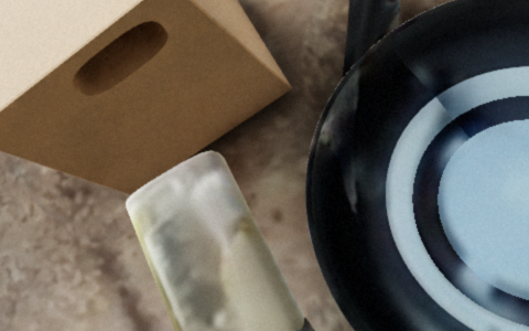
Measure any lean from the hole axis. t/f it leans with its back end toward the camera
false
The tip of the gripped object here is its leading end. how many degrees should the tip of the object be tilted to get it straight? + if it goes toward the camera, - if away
-4°
